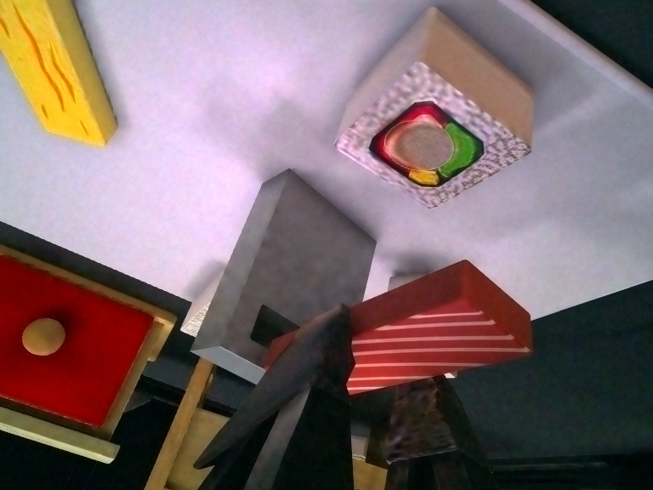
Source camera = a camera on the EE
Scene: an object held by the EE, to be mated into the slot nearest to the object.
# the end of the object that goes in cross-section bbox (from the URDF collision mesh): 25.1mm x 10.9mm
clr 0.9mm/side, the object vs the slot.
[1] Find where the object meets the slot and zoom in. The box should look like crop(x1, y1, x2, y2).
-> crop(170, 120, 540, 490)
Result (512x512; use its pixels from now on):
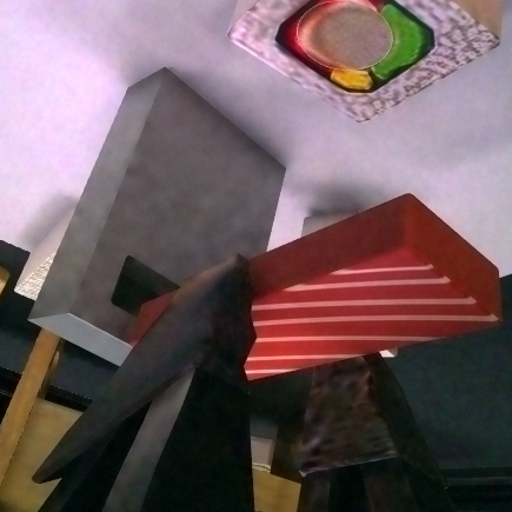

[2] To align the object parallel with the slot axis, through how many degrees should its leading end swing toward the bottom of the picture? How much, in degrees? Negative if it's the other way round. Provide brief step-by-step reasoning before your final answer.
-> Leading end at (176, 347)
50 mm back along its center line: (336, 297)
If it were straight, that would be at (350, 332)
The difference has a component of 36.9 px toward the top of the picture
At about 5.64 px/mm, that's 36.9 / 5.64 = 6.5 mm
Its rear end leans asin(6.5 / 50) = 7° that way, so its leading end points toward the bottom of the picture
Answer: -7

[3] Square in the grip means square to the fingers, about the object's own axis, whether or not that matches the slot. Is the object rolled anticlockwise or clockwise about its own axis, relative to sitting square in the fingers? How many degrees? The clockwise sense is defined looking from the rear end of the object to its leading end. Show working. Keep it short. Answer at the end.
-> Across its leading end, its midline runs from (170, 368) to (181, 326)
Square in the fingers, that would run from (170, 369) to (181, 325)
So it's rolled about 1° clockwise
Answer: 1° clockwise

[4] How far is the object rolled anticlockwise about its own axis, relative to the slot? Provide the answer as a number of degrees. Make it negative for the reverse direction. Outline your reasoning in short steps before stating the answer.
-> Across its leading end, its midline runs from (170, 368) to (181, 326)
Matched to the slot, that would run from (170, 369) to (181, 325)
So it's rolled about 2° clockwise
Answer: -2

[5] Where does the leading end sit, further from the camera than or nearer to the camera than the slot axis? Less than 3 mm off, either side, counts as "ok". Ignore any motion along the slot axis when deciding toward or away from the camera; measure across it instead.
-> ok

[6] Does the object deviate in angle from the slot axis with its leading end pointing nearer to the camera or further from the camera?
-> Further

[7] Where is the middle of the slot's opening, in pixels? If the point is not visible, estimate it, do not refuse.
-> (160, 302)

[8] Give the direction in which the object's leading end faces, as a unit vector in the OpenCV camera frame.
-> [-0.63, 0.37, 0.69]

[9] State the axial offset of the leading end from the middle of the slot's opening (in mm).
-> 4.9

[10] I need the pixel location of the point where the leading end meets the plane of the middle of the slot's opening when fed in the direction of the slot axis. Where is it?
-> (163, 348)

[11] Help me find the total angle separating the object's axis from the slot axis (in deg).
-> 8
